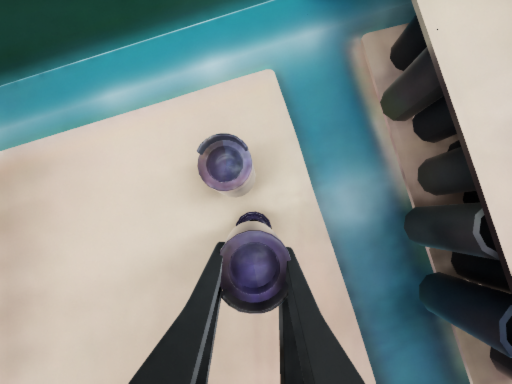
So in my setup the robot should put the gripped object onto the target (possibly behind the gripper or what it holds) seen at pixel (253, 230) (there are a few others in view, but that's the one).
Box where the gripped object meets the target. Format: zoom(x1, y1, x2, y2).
zoom(210, 180, 320, 290)
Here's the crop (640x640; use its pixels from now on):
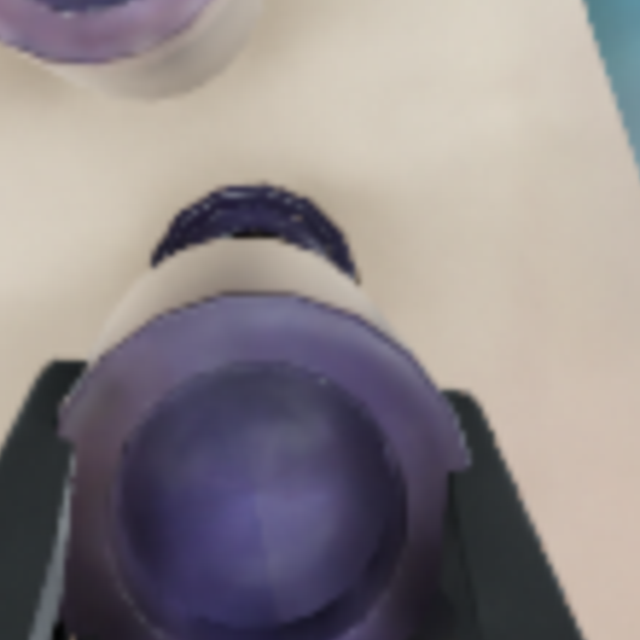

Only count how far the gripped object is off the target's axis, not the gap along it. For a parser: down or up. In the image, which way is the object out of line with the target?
down

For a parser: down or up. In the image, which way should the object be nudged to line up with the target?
up

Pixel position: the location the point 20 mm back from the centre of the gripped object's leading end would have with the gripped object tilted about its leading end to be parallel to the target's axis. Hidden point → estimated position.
(230, 419)

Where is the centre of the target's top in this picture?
(250, 292)

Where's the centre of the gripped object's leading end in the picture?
(244, 389)

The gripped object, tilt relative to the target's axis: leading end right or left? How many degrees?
5° left

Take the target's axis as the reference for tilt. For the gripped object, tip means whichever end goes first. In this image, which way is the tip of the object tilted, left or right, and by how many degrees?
Left, 5 degrees

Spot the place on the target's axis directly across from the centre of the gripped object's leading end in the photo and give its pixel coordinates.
(239, 304)

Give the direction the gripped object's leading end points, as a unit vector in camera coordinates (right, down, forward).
[-0.04, 0.03, 1.00]

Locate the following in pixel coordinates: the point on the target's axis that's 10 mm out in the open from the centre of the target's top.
(245, 298)

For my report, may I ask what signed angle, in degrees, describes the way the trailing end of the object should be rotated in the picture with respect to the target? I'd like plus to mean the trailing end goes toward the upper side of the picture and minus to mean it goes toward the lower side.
+4°

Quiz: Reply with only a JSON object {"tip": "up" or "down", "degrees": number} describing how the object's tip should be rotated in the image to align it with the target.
{"tip": "down", "degrees": 4}

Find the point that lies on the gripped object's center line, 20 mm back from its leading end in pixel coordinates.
(249, 436)
